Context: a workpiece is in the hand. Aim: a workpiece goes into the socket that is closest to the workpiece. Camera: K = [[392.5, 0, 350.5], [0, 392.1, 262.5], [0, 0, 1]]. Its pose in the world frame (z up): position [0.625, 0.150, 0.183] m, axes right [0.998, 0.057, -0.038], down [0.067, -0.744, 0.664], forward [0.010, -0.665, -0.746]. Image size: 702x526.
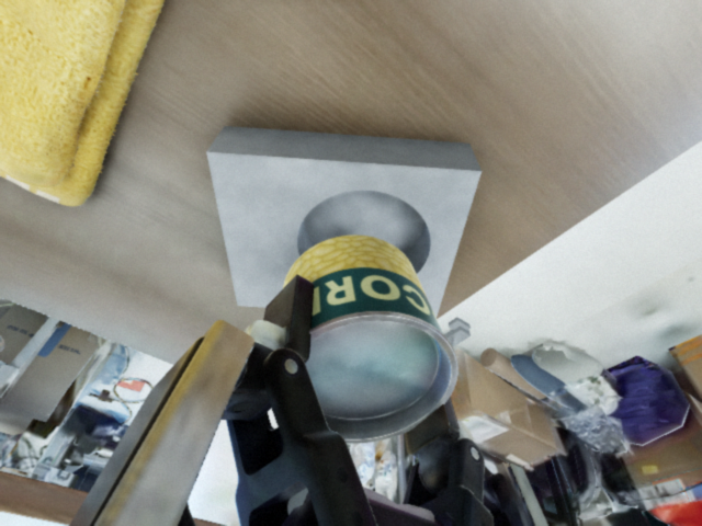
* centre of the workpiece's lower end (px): (350, 294)
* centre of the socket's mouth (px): (363, 248)
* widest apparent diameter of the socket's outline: 133 px
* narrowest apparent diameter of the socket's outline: 103 px
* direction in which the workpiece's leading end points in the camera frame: [-0.11, -0.52, 0.85]
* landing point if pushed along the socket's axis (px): (352, 259)
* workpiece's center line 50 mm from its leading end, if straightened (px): (345, 389)
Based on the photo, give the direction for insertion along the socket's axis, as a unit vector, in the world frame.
[0.00, 0.00, -1.00]
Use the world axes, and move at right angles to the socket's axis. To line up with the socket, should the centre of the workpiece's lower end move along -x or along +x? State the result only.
+x
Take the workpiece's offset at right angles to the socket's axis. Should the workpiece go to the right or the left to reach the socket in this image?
The right
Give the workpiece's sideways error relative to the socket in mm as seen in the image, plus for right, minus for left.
-5.3 mm
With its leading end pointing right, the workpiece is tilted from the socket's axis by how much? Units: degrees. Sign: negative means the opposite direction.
-8
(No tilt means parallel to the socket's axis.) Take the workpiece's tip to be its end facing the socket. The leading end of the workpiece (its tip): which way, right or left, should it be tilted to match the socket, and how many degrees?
Right, 8°
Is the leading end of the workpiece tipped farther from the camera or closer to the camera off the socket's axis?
farther
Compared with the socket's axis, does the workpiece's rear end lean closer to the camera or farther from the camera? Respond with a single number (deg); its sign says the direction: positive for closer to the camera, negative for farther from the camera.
+10
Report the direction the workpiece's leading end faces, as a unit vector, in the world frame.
[-0.13, -0.18, -0.97]
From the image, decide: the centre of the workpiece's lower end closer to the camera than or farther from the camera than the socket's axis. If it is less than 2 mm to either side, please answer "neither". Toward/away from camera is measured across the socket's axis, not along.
farther
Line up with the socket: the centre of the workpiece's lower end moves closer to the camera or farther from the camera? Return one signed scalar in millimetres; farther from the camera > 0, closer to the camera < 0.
-7.8
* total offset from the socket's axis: 9.4 mm
